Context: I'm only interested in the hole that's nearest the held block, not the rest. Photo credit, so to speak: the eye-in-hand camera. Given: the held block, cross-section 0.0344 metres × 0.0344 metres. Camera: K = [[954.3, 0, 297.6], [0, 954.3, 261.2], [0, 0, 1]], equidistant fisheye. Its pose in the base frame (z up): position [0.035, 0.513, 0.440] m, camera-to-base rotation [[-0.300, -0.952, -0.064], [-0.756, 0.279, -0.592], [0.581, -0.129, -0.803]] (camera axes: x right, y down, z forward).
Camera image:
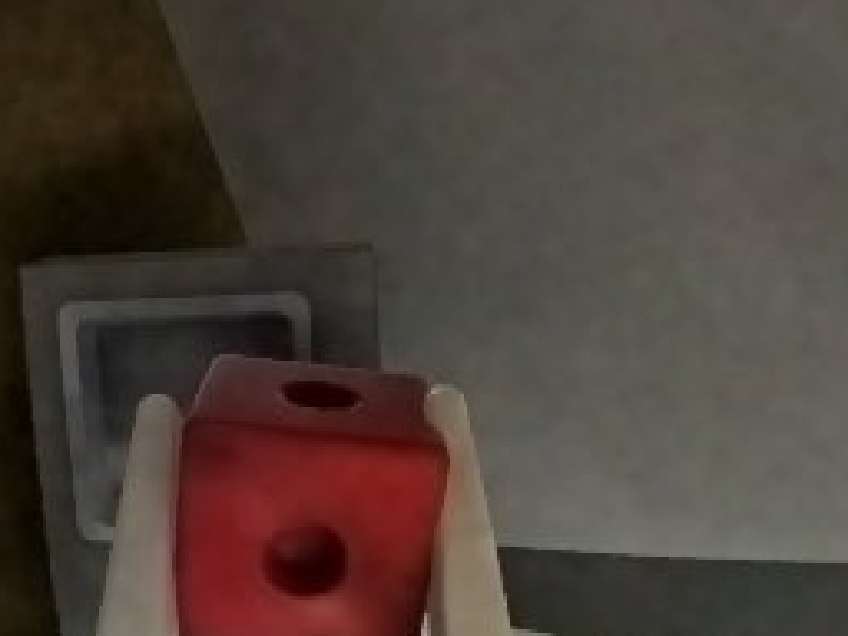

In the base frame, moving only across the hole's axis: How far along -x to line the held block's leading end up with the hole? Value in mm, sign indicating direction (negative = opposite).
-9
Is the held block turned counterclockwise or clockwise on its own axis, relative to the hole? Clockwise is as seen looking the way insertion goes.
Clockwise
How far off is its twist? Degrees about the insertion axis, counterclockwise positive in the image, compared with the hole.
-9
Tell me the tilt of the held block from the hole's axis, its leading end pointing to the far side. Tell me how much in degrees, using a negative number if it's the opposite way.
-5
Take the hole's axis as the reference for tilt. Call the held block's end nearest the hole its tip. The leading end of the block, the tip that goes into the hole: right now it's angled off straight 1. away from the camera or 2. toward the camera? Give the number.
2
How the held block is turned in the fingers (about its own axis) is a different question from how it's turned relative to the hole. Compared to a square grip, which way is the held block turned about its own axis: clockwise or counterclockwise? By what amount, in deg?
Clockwise, 9°
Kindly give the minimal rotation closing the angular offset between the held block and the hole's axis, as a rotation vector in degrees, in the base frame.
[2, 4, -3]
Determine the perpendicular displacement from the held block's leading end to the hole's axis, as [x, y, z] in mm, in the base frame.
[9.1, 15.6, -13.1]
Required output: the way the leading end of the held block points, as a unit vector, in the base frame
[0.09, -0.66, -0.75]
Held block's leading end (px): (310, 462)
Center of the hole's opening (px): (188, 423)
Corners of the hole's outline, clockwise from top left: (74, 320), (291, 310), (302, 522), (94, 525)
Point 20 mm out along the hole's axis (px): (169, 454)
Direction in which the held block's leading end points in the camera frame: [0.04, -0.17, 0.98]
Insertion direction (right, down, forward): [0.04, -0.08, 1.00]
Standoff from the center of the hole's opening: 15 mm
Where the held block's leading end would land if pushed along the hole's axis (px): (313, 438)
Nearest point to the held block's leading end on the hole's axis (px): (175, 444)
